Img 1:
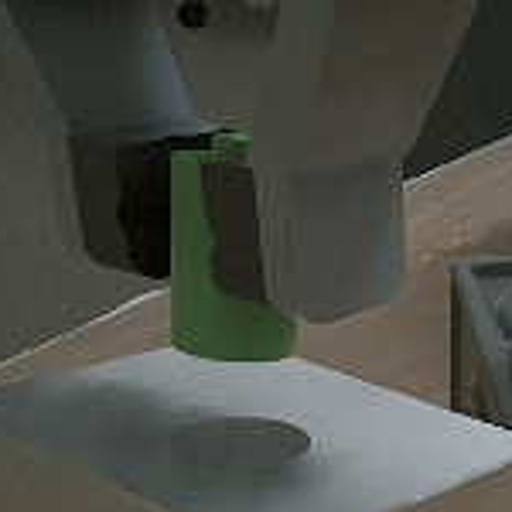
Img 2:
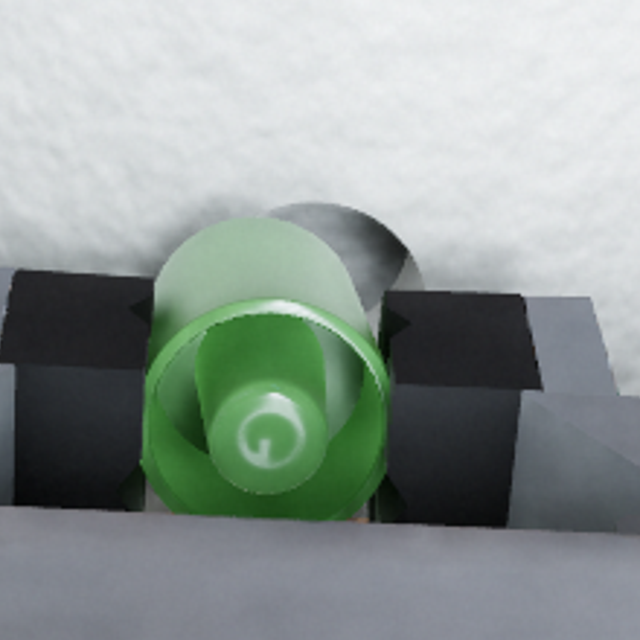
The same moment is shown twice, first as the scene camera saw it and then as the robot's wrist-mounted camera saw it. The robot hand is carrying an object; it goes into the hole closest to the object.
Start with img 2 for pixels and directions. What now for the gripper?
Swing the object's rear end 6 deg further from the camera, pivoting on its leading end. Move the object 0.0045 m to the right and 0.0045 m further from the camera. Then slide it straight in.
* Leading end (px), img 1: (234, 348)
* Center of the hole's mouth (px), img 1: (237, 442)
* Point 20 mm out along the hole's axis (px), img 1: (233, 291)
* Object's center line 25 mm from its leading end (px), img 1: (245, 153)
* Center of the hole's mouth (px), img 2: (311, 310)
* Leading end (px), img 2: (253, 316)
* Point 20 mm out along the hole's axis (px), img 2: (325, 419)
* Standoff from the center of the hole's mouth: 0.0106 m
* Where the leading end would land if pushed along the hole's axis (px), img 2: (249, 262)
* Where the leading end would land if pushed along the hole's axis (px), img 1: (236, 424)
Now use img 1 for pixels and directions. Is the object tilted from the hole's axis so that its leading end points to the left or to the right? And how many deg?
Left, 5 deg
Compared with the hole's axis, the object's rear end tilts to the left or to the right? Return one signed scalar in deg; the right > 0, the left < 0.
5
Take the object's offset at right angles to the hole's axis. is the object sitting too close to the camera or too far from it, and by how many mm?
too far from the camera, 6.4 mm
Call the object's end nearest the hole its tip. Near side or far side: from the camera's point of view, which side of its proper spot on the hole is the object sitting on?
Far side
